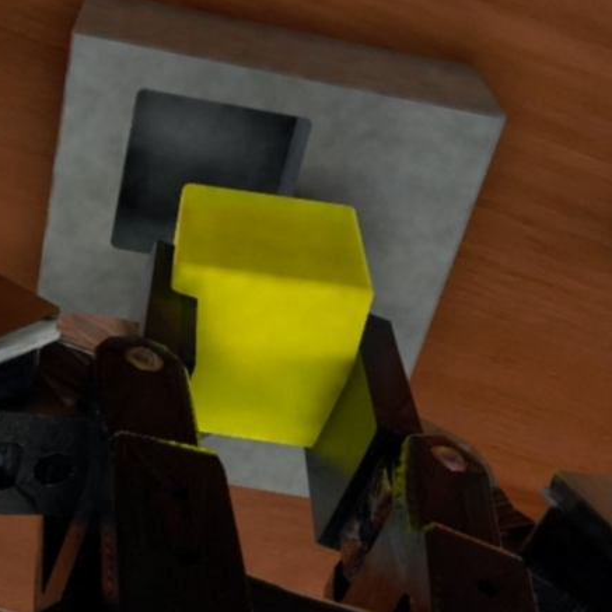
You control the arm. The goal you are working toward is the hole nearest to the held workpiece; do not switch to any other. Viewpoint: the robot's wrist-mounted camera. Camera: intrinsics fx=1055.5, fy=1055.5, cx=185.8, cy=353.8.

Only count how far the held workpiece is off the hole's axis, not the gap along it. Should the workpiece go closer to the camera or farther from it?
Closer
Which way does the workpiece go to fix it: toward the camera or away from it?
Toward the camera, 11.8 mm.
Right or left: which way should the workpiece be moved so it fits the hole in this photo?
left
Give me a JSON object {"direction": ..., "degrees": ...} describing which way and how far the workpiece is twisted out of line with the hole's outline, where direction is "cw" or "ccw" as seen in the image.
{"direction": "ccw", "degrees": 2}
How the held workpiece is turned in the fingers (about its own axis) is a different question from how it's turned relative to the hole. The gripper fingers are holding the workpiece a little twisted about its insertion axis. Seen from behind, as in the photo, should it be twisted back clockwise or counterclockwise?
Clockwise
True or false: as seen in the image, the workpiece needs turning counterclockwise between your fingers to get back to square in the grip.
False
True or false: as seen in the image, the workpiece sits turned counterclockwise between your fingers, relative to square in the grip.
True
